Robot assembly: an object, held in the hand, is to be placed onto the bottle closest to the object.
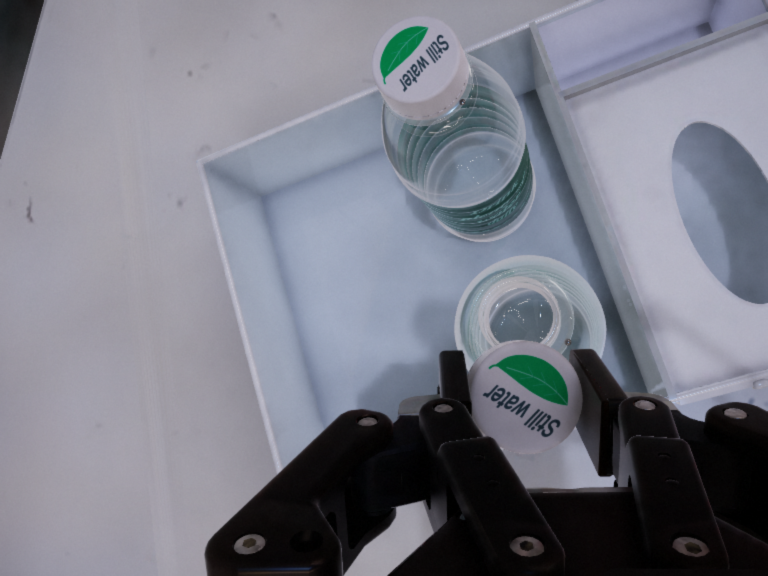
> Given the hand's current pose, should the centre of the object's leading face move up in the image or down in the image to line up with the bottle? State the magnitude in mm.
up, 24.5 mm
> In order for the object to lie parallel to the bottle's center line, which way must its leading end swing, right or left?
right
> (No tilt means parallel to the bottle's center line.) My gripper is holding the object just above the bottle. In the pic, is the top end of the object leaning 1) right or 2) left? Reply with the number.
1
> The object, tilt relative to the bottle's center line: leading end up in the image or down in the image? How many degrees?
up, 1.0°
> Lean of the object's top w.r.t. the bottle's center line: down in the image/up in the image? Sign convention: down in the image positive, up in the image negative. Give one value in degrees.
1.0
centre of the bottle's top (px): (518, 315)
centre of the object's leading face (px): (518, 394)
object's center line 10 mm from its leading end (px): (523, 396)
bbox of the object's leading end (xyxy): [464, 340, 572, 449]
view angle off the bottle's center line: 5.7°
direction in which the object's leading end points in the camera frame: [0.04, 0.11, 0.99]
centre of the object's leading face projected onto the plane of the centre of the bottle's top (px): (519, 393)
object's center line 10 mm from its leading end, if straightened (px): (516, 395)
